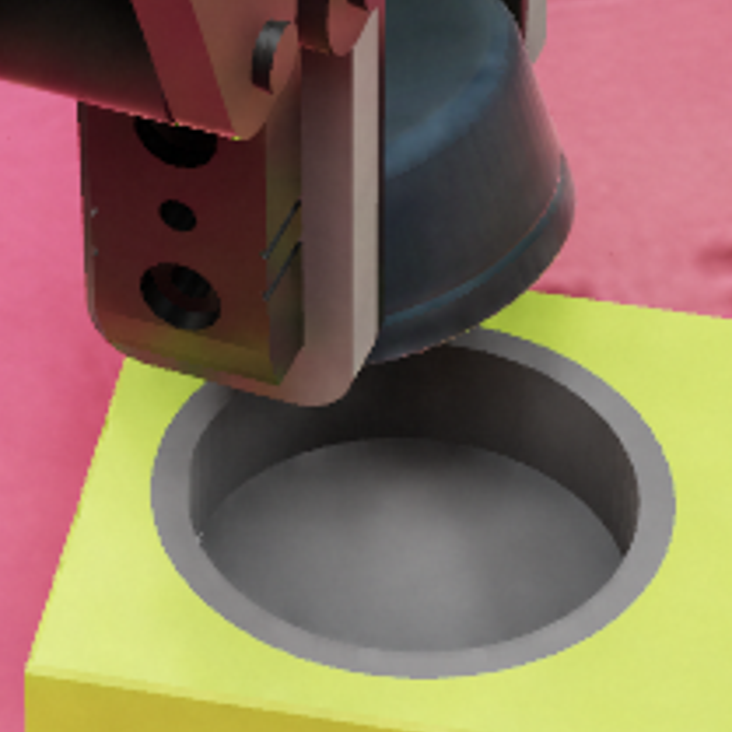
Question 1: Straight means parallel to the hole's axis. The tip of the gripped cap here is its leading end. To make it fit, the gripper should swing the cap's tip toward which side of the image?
Left

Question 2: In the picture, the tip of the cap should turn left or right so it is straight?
left

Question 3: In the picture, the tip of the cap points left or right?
right

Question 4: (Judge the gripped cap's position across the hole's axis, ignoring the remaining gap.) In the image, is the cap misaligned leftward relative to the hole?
Yes

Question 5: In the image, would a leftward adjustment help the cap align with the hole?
No

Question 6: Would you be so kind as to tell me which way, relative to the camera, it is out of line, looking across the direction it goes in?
Away from the camera

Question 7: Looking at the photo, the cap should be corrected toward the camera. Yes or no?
Yes

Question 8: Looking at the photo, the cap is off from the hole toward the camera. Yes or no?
No

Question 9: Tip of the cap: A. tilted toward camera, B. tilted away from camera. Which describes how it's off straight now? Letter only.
A

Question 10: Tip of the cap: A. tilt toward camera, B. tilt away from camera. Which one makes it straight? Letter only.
B
